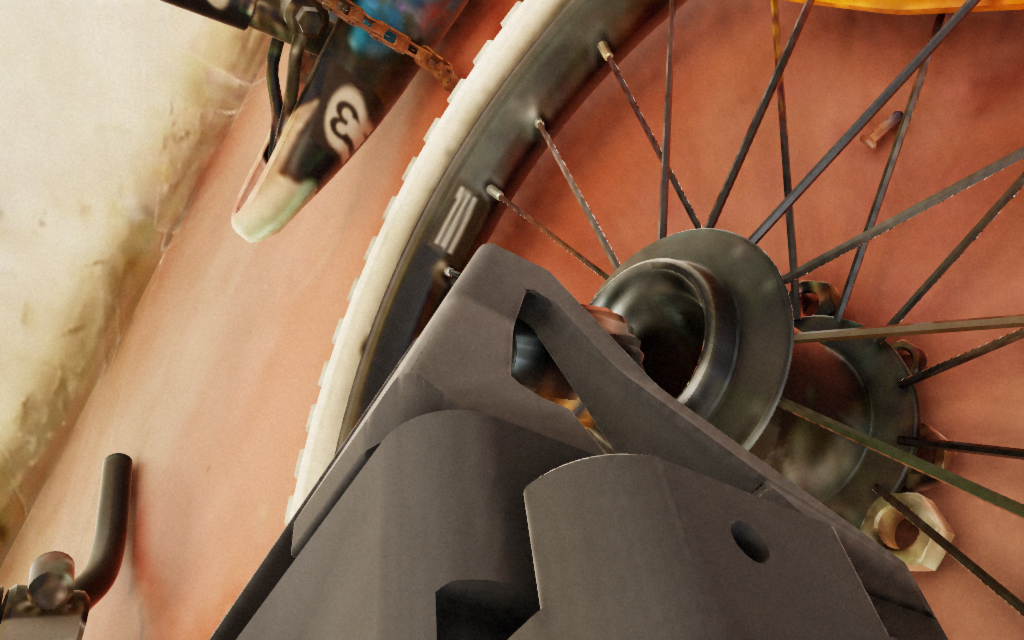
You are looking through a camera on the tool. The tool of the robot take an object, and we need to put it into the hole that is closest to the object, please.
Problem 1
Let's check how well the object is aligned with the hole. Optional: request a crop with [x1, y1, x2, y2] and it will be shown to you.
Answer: [520, 150, 910, 540]
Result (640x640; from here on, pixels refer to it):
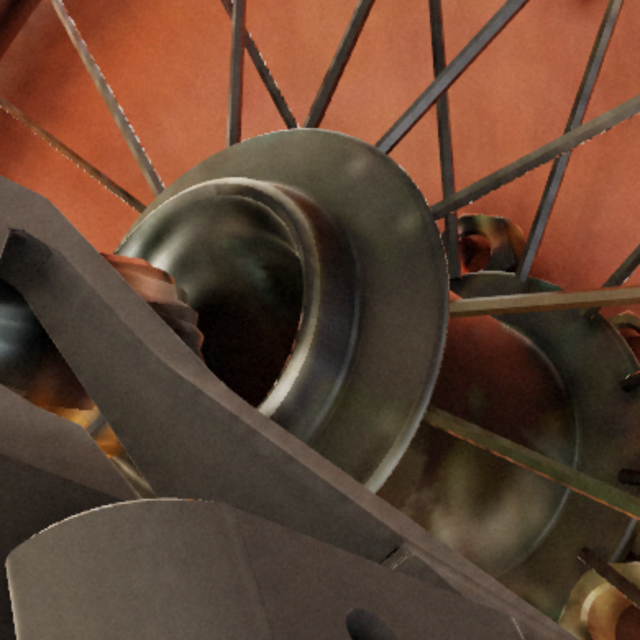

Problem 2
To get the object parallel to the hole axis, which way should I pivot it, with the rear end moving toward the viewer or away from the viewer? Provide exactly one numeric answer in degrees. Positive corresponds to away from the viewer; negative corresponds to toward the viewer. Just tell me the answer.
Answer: 7.3

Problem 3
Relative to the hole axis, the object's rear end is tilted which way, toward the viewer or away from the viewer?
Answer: toward

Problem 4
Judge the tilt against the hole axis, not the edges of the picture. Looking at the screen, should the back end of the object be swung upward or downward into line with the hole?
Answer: upward

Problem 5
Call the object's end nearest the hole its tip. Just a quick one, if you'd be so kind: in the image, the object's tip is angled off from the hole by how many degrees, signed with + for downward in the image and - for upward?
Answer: -11.8°

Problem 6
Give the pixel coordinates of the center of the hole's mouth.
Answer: (184, 320)

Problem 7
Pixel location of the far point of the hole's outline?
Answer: (103, 283)

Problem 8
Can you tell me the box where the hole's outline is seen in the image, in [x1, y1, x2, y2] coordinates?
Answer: [85, 190, 300, 455]

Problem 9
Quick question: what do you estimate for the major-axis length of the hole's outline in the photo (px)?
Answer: 281

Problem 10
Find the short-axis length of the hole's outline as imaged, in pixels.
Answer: 194

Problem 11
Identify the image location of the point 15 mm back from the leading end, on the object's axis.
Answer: (45, 347)

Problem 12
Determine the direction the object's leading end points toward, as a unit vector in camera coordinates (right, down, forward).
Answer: [0.75, 0.12, 0.65]

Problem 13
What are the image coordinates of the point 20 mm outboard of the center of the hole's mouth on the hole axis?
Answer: (67, 261)

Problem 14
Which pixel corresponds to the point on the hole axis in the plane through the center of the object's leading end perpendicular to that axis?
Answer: (162, 309)

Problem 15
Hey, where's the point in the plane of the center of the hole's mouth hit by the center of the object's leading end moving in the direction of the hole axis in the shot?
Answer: (158, 369)

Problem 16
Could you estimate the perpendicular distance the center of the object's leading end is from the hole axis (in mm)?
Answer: 6.8
